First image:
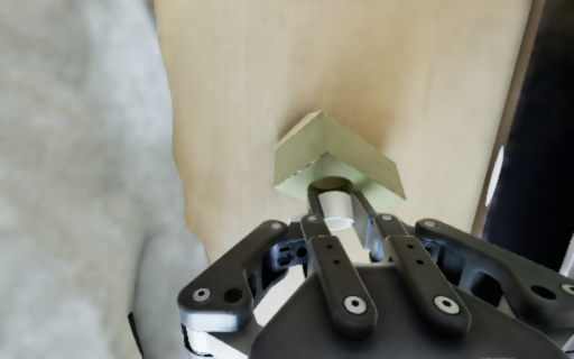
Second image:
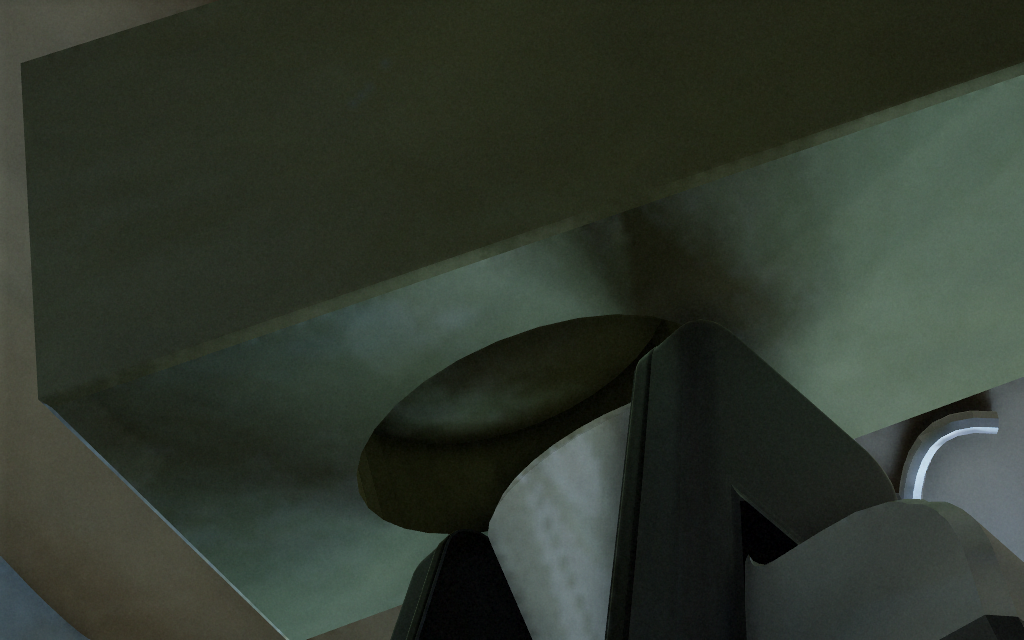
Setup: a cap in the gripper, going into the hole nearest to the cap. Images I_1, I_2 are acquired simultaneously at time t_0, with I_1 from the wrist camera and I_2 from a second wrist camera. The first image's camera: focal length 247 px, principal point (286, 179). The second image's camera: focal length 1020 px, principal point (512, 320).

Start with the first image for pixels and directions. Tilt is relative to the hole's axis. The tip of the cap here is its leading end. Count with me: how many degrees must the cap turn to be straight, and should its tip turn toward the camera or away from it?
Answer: 6 degrees, away from the camera.

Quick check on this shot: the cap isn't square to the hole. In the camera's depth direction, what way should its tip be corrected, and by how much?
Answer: Away from the camera, 6°

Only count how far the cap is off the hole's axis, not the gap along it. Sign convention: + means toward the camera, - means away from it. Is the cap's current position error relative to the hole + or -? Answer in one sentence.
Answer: The error is -.
